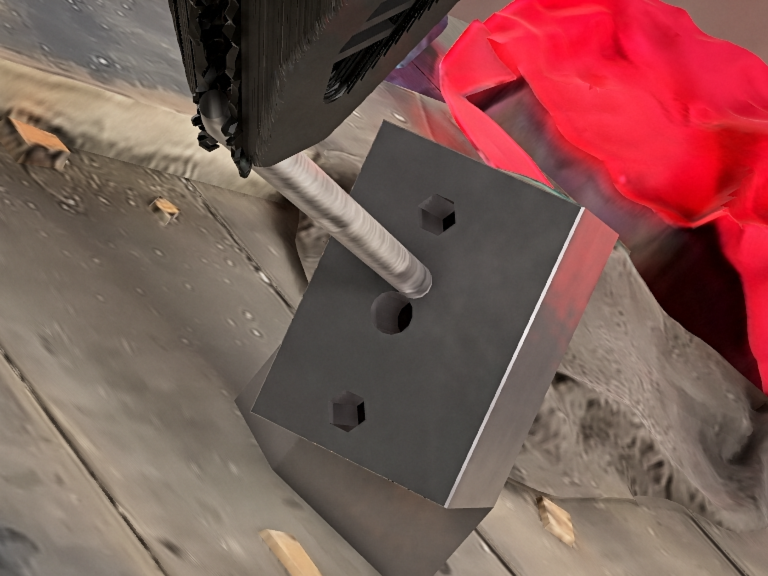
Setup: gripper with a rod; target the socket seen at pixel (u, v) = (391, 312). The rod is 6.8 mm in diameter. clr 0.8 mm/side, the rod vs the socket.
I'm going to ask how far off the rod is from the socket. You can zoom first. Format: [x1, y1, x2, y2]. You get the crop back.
[320, 220, 490, 390]
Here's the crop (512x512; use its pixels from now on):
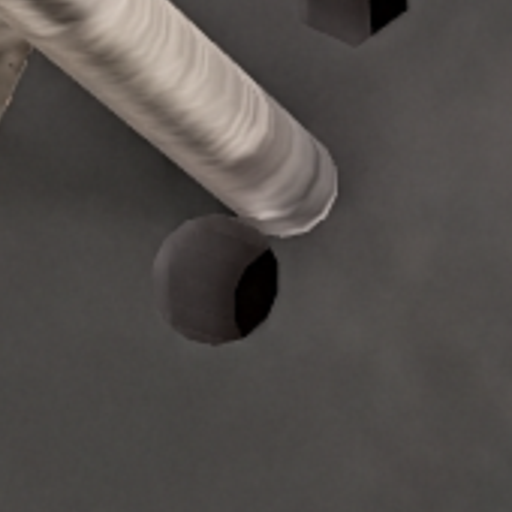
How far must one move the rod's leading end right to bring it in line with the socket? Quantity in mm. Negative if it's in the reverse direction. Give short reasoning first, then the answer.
Leading end at [284, 183], socket at [215, 279]
Gap along the axis ≈ 2.1 mm
Pushed straight in, it lands at [291, 186]
Its miss has a component of 76.8 px right
Scale that way ≈ 15.49 px/mm
Offset = 76.8 / 15.49 = 5.0 mm
Answer: -5.0
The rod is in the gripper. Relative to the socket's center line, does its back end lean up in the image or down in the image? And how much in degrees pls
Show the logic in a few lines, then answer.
Leading end at [284, 183]
50 mm back along its center line: [103, 24]
If it were straight, that would be at [66, 95]
The difference has a component of 71.2 px up in the image
At about 18.12 px/mm, that's 71.2 / 18.12 = 3.9 mm
Its back end leans asin(3.9 / 50) = 4° that way, so its leading end points down in the image
Answer: Up, 4 degrees
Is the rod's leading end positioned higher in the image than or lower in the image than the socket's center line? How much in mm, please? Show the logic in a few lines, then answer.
Leading end at [284, 183], socket at [215, 279]
Gap along the axis ≈ 2.1 mm
Pushed straight in, it lands at [291, 186]
Its miss has a component of 91.1 px up in the image
Scale that way ≈ 15.89 px/mm
Offset = 91.1 / 15.89 = 5.7 mm
Answer: Higher, 5.7 mm
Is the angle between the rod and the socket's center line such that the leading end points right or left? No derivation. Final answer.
Left
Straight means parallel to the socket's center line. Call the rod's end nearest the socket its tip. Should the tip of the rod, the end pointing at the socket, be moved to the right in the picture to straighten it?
Yes
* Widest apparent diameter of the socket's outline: 133 px
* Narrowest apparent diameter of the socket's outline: 126 px
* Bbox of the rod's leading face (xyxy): [231, 130, 336, 236]
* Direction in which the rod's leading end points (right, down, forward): [0.21, 0.17, 0.96]
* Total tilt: 5 degrees
